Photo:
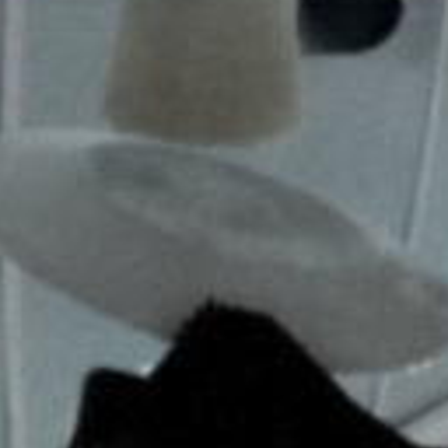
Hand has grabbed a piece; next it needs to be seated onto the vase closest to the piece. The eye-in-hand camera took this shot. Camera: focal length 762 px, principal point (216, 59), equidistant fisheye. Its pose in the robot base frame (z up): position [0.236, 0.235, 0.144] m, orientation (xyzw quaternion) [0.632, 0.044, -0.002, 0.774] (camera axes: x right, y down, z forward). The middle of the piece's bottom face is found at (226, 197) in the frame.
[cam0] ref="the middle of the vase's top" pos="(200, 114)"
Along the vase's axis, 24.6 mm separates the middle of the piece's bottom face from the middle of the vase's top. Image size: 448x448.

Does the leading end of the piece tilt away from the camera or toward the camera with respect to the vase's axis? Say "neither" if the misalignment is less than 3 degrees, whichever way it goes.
away
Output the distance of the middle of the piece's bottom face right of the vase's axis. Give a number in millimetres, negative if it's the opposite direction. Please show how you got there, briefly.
Leading end at (226, 197), vase at (200, 114)
Gap along the axis ≈ 24.6 mm
Pushed straight on, it lands at (232, 117)
Its miss has a component of 31.8 px right
Scale that way ≈ 3.52 px/mm
Offset = 31.8 / 3.52 = 9.0 mm
=> 9.0
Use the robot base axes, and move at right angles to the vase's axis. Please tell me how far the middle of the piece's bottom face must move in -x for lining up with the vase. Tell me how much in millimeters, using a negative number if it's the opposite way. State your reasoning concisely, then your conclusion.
Move right ≈ -9.0 mm, along [1.00, 0.07, 0.00]
Move away from the camera ≈ 0.3 mm, along [0.07, -1.00, 0.00]
x: -9.0 × 1.0 + 0.3 × 0.07 = -9.0 mm
=> 9.0
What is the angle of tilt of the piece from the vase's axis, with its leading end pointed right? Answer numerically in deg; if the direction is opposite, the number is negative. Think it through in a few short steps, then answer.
Leading end at (226, 197)
10 mm back along its center line: (216, 228)
If it were straight, that would be at (223, 228)
The difference has a component of 7.8 px left
At about 3.37 px/mm, that's 7.8 / 3.37 = 2.3 mm
Its tail end leans asin(2.3 / 10) = 13° that way, so its leading end points right
=> 13
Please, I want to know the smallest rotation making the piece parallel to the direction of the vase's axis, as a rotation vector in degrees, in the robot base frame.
[4, 14, 0]
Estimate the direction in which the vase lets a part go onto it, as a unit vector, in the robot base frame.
[0.00, 0.00, -1.00]
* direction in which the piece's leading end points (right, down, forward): [0.30, -0.95, -0.11]
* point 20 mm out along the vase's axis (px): (196, 180)
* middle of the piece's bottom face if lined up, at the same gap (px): (195, 195)
